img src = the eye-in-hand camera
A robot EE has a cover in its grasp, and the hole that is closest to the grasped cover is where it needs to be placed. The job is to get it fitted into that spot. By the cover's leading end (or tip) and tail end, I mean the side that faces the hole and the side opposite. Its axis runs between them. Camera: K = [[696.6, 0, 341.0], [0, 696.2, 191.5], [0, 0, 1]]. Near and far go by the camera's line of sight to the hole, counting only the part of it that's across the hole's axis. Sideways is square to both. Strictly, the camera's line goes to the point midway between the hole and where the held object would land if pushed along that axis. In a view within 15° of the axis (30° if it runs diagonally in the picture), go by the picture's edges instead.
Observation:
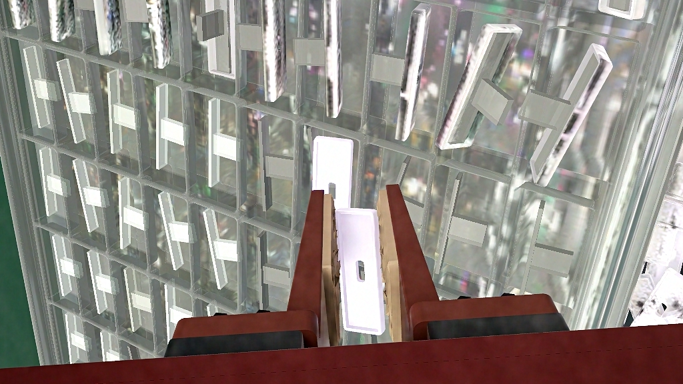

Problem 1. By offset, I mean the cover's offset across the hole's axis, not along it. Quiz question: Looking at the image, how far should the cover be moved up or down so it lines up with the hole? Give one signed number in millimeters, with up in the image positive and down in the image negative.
+6.4 mm
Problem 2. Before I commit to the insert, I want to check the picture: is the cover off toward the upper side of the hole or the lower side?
It's off toward the lower side in the picture.
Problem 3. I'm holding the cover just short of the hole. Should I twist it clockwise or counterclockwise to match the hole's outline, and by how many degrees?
Clockwise, 14.1 degrees.
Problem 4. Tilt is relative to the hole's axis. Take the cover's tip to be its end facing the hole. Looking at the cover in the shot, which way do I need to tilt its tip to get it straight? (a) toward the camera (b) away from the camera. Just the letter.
a
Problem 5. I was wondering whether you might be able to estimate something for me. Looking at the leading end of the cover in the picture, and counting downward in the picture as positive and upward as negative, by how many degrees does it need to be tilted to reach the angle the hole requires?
-3.4°
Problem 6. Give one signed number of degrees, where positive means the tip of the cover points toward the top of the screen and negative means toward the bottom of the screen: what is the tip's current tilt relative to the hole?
-3.4
